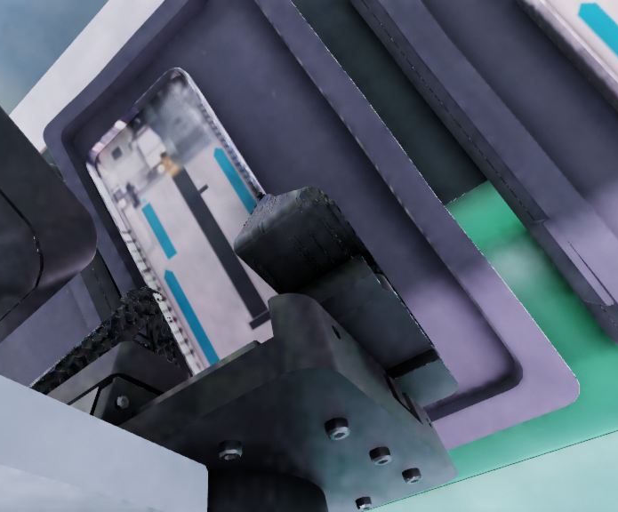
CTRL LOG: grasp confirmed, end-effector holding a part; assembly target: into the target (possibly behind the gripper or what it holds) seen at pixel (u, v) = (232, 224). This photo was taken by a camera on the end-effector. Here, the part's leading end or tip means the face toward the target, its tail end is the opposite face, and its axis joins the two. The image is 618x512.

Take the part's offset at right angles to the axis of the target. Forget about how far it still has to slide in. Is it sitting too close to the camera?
No
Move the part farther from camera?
No
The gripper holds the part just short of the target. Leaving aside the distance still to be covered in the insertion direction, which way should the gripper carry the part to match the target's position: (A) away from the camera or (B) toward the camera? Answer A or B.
B
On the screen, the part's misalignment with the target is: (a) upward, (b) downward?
(b) downward
